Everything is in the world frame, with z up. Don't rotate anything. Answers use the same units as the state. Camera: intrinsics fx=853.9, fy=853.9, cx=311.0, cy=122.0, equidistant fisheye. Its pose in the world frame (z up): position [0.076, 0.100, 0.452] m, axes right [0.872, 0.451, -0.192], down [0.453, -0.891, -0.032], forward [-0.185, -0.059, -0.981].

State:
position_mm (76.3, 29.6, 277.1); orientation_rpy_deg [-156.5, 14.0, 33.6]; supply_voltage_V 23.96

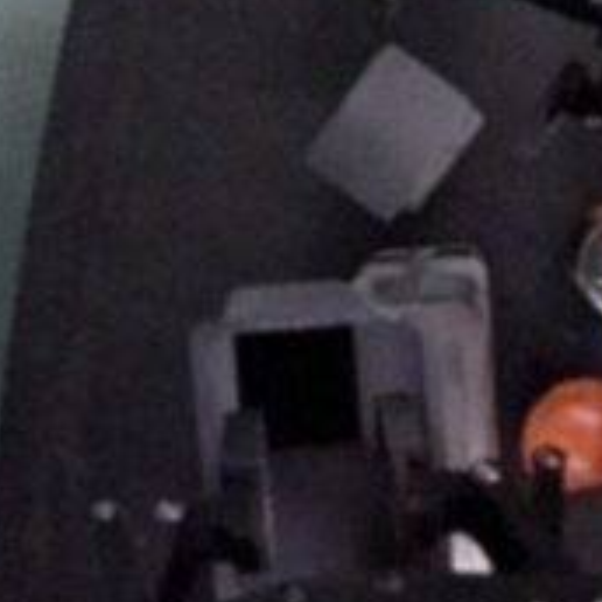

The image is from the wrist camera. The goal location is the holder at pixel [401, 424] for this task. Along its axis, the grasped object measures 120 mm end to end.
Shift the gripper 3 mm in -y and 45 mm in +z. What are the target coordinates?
(76.3, 26.6, 322.1)

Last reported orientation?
[-156.5, 14.0, 33.6]
